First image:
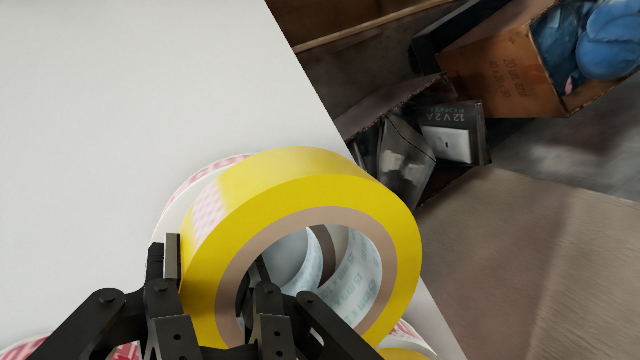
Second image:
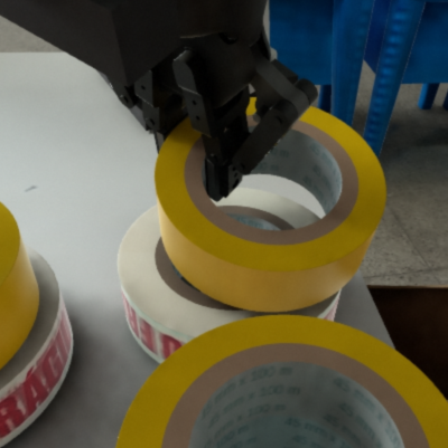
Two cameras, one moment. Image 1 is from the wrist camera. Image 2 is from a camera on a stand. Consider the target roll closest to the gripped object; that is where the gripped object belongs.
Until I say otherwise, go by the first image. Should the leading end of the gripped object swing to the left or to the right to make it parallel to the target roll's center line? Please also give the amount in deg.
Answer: Right, 2 deg
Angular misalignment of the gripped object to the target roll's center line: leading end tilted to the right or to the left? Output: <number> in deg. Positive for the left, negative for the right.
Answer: 2
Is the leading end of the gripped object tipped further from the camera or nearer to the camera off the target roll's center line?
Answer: Nearer
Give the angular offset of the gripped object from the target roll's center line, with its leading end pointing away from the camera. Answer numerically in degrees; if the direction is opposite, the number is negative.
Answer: -13
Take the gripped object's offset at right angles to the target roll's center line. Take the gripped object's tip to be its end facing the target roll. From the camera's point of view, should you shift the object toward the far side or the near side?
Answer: The far side
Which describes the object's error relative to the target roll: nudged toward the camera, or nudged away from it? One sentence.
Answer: It's nudged toward the camera.
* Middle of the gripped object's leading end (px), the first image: (289, 249)
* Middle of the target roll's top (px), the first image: (264, 269)
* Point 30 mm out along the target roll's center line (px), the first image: (271, 291)
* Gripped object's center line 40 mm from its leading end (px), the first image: (312, 290)
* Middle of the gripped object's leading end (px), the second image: (265, 220)
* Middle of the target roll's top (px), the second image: (233, 252)
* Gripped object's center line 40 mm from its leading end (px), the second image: (272, 176)
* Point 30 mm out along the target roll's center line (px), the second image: (234, 214)
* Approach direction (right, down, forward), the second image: [-0.07, 0.71, 0.70]
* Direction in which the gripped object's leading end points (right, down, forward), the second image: [-0.10, 0.54, 0.84]
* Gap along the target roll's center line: 16 mm
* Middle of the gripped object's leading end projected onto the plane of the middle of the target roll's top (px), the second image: (263, 240)
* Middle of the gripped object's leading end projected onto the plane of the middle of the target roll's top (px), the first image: (284, 239)
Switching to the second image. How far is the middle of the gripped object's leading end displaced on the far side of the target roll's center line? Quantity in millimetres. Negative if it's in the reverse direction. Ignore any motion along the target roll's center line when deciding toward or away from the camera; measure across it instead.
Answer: 13
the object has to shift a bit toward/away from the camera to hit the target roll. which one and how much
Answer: toward, 13 mm
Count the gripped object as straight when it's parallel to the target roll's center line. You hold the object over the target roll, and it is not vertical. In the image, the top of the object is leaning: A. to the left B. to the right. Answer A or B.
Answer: B
